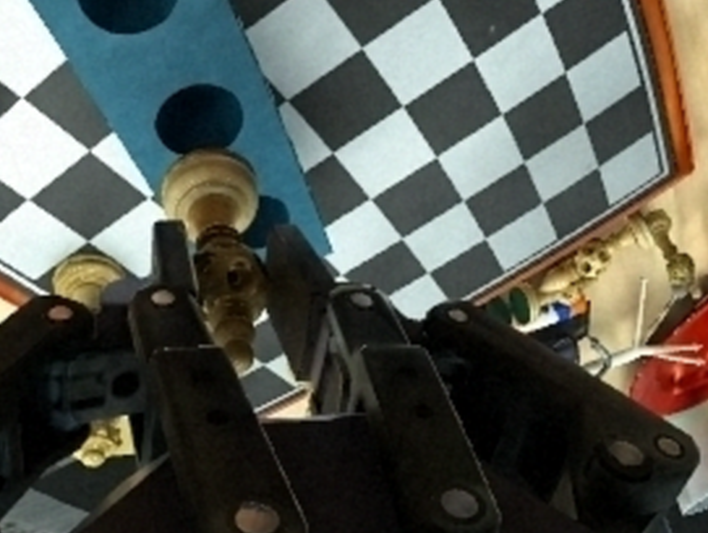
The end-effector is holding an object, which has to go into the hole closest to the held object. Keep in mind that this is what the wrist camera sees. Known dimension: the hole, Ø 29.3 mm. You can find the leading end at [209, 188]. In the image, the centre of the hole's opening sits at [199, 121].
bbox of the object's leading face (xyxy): [159, 145, 257, 227]
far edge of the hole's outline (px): [207, 155]
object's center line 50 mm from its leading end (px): [231, 309]
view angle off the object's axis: 35°
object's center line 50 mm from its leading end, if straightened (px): [238, 326]
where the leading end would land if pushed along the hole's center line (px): [193, 117]

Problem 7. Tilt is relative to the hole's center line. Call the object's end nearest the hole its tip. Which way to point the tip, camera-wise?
Toward the camera.

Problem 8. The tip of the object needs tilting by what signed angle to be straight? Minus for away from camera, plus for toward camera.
+8°

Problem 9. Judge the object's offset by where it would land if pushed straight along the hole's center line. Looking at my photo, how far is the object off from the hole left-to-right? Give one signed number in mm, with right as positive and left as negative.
-2 mm
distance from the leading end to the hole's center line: 3 mm
